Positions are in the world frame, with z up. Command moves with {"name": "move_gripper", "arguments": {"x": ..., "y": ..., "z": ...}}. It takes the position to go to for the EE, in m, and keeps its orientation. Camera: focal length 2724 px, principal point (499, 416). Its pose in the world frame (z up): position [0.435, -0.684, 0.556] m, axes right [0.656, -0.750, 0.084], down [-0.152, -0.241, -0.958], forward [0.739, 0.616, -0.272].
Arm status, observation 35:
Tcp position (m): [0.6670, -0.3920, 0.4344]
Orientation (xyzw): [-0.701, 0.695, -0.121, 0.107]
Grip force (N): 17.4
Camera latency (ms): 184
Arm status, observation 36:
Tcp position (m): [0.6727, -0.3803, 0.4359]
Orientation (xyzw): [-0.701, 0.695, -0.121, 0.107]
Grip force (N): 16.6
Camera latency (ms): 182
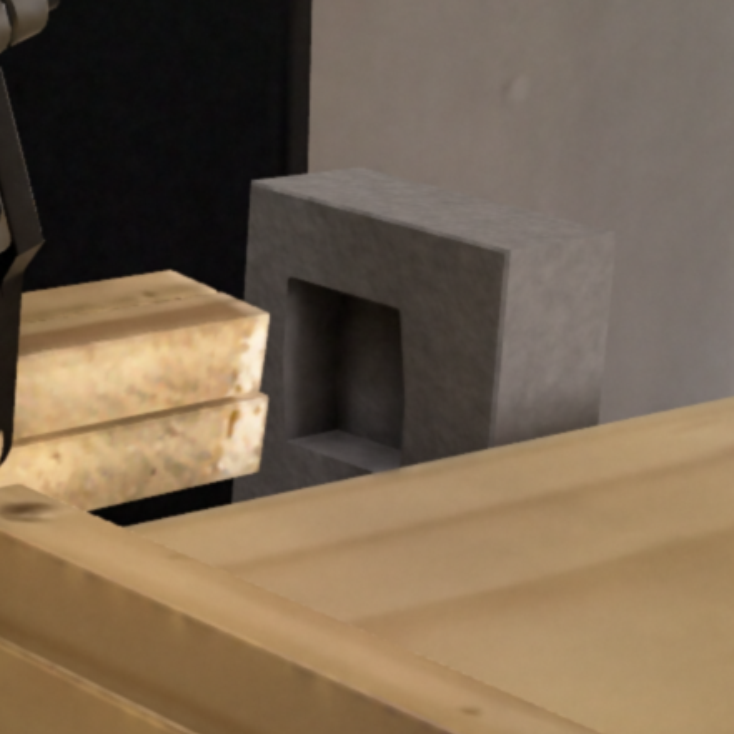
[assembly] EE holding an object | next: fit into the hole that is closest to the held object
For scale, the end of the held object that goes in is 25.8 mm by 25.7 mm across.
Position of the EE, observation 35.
[0.6670, -0.3920, 0.4344]
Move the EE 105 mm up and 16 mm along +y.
{"name": "move_gripper", "arguments": {"x": 0.6727, "y": -0.3643, "z": 0.5409}}
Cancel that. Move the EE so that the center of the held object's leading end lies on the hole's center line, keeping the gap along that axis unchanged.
{"name": "move_gripper", "arguments": {"x": 0.6727, "y": -0.3775, "z": 0.4290}}
